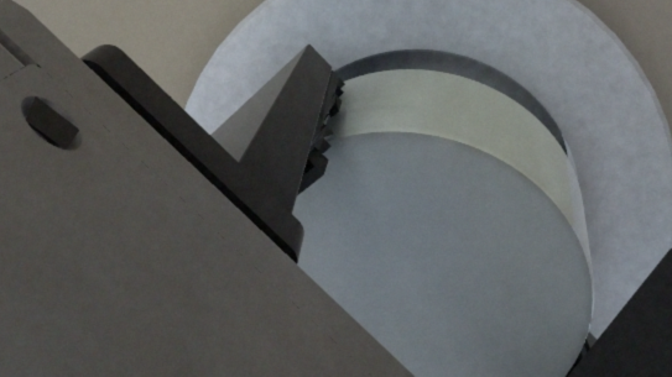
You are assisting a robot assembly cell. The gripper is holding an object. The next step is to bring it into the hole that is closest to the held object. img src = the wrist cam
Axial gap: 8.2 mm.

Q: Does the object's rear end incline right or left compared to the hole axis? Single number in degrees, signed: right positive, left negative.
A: -1
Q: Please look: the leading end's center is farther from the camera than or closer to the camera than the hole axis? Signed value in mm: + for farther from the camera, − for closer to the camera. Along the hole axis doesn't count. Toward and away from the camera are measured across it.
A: 0.1
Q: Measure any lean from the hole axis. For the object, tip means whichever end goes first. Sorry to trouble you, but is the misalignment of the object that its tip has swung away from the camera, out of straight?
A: No
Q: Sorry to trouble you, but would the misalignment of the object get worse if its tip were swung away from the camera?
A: No
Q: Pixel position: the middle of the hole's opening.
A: [417, 207]
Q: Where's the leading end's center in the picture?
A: [415, 220]
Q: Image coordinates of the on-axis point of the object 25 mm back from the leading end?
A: [402, 291]
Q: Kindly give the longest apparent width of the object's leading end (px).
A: 328 px
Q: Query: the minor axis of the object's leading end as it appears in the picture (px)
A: 279 px
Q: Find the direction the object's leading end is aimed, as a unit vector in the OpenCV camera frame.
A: [0.15, -0.40, 0.90]
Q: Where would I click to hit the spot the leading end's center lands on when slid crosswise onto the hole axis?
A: [415, 220]
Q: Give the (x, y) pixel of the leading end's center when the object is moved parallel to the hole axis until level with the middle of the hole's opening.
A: [417, 207]
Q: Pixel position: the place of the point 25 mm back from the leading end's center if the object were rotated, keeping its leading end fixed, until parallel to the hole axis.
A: [409, 268]
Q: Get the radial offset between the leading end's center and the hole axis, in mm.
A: 0.1 mm
